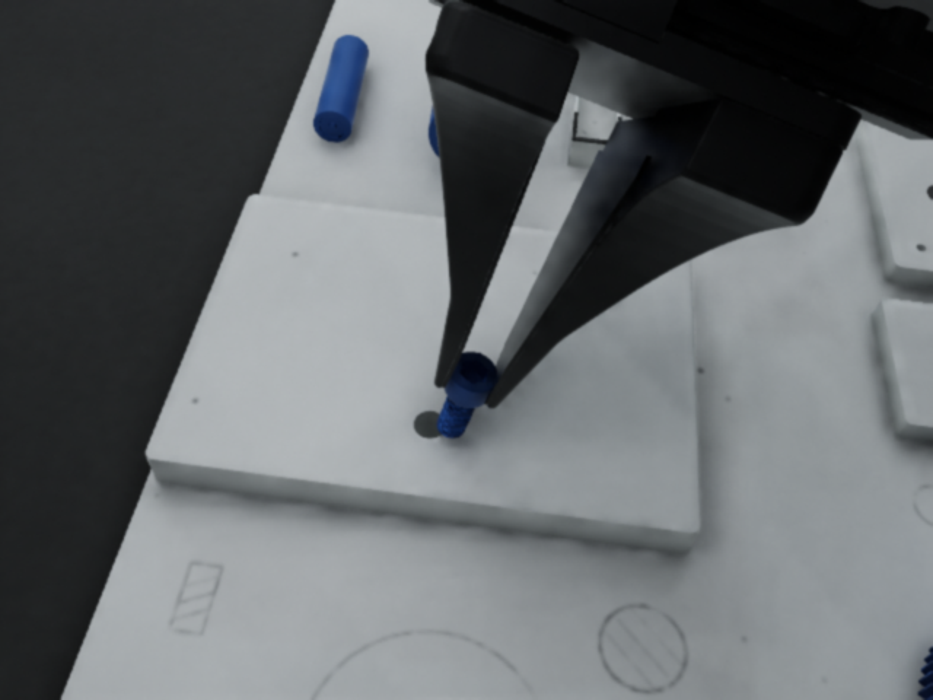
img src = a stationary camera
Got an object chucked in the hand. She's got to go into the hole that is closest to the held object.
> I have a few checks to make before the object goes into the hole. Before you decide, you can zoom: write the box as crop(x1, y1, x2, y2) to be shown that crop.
crop(370, 330, 520, 480)
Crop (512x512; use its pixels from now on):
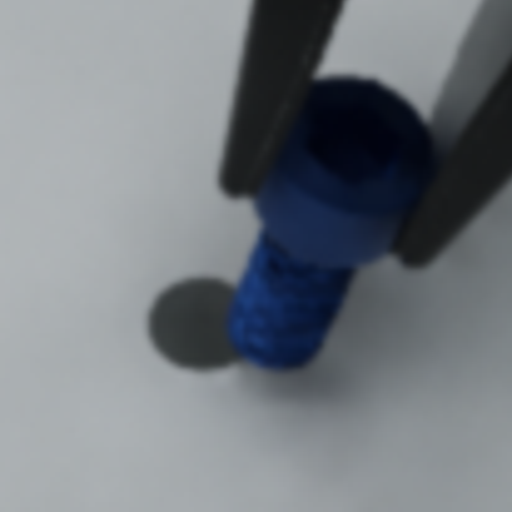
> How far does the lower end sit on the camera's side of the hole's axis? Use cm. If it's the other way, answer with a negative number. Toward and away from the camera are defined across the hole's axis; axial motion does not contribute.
+0.22
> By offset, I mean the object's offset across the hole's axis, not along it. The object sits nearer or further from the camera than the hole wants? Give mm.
Nearer, 2.2 mm.
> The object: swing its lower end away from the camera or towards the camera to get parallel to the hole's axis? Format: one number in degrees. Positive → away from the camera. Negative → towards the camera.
-1.9
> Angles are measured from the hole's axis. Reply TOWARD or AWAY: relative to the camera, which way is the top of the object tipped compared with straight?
TOWARD
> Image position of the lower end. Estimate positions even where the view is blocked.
(274, 331)
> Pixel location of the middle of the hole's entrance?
(203, 323)
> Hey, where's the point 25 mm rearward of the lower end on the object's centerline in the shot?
(344, 166)
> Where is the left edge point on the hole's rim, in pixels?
(148, 321)
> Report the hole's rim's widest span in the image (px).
109 px
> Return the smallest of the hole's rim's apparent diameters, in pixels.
91 px
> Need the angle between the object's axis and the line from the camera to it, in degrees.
32.5°
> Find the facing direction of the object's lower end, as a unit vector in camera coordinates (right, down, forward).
[-0.23, 0.56, 0.79]
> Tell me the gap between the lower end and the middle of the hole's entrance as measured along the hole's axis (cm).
0.26 cm
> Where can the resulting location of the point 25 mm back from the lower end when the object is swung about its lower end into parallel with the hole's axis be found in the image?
(284, 151)
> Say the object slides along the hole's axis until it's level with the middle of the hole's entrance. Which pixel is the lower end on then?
(273, 348)
